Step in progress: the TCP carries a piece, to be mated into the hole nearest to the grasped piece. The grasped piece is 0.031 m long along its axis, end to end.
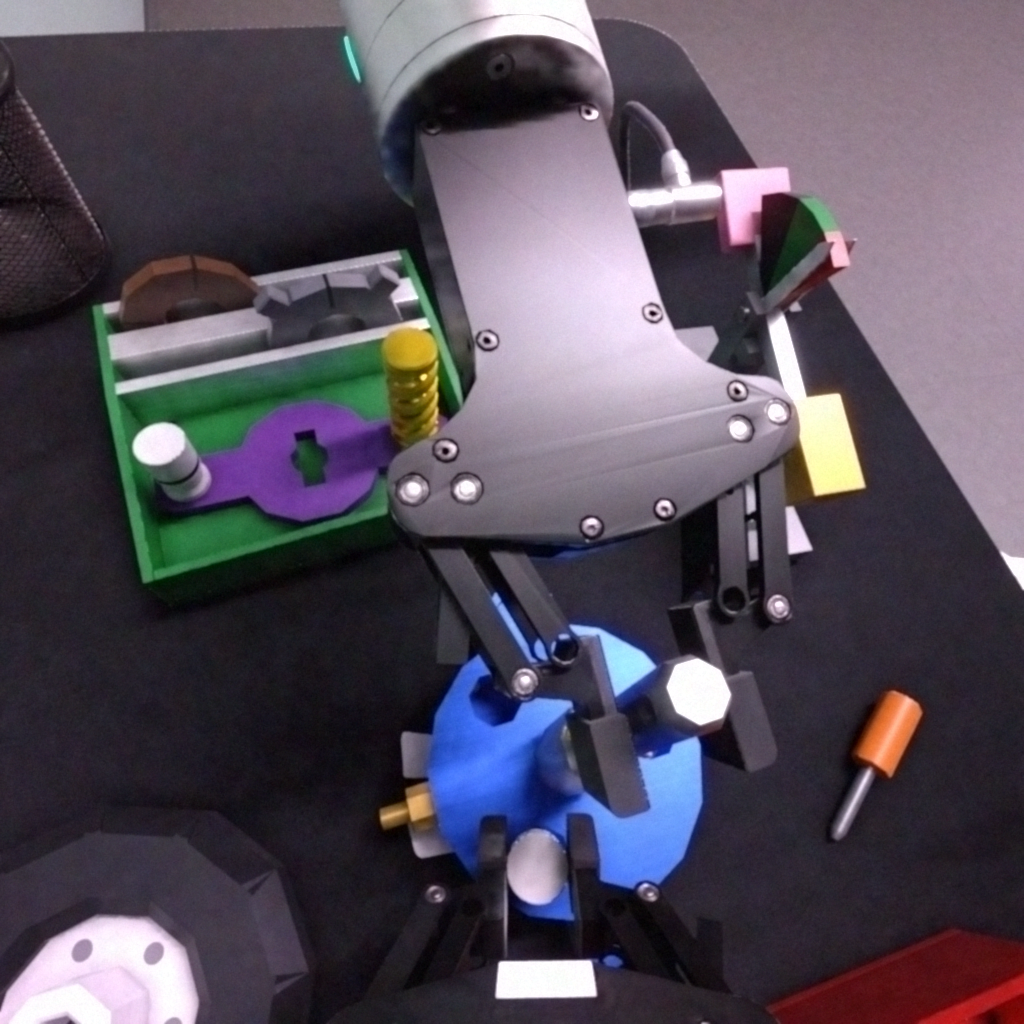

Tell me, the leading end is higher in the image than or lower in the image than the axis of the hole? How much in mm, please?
lower, 0.3 mm

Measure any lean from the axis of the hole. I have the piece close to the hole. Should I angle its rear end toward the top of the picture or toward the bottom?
Top

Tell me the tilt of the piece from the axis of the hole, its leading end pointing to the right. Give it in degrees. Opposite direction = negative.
7

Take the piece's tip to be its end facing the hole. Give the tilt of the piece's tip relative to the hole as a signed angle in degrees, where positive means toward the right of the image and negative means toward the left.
+7°
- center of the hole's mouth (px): (541, 857)
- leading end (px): (536, 859)
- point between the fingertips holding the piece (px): (536, 841)
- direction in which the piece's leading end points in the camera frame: [0.03, 0.42, 0.91]
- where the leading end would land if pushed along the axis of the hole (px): (535, 858)
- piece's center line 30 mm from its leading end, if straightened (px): (550, 864)
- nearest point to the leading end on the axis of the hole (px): (542, 858)
